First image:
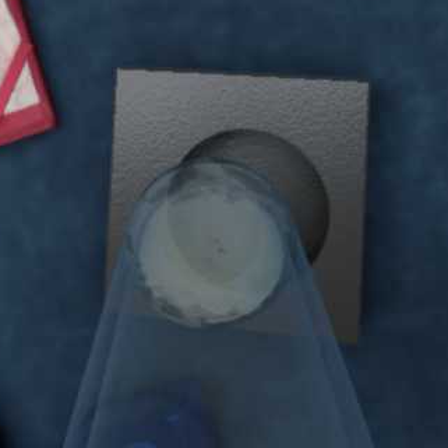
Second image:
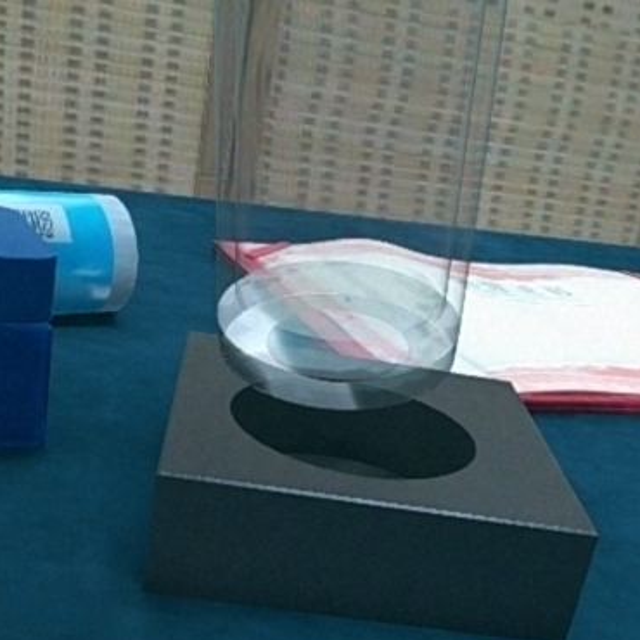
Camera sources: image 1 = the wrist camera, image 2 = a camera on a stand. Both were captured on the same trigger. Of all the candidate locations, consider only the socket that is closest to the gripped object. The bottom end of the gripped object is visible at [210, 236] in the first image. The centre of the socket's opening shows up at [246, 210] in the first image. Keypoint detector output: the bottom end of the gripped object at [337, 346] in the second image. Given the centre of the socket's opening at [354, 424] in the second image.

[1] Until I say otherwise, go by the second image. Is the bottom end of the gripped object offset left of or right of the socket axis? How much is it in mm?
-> left, 9 mm

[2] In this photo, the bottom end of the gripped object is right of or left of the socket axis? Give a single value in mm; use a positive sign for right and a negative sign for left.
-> -9

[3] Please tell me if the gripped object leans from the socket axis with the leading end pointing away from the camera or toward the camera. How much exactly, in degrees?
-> away, 13 degrees

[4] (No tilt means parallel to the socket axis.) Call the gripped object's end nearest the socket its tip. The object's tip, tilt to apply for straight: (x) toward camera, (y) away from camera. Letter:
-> x

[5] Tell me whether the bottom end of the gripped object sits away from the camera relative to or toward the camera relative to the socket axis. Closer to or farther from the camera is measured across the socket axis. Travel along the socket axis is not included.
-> away

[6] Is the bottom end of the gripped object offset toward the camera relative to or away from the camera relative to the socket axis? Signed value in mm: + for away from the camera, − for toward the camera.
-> 11

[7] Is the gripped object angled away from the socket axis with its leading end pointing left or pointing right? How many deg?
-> right, 6 degrees

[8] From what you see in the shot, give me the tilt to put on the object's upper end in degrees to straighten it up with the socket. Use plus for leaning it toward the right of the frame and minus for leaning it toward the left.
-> 6°
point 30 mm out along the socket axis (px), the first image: [235, 228]
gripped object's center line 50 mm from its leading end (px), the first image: [213, 298]
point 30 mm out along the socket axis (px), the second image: [375, 321]
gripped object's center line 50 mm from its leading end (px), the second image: [349, 174]
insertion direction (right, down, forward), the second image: [-0.18, 0.89, 0.42]
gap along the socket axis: 18 mm
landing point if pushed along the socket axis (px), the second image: [326, 404]
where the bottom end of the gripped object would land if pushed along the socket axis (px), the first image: [218, 225]

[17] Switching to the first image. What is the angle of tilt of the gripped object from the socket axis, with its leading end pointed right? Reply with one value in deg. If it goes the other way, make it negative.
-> -12
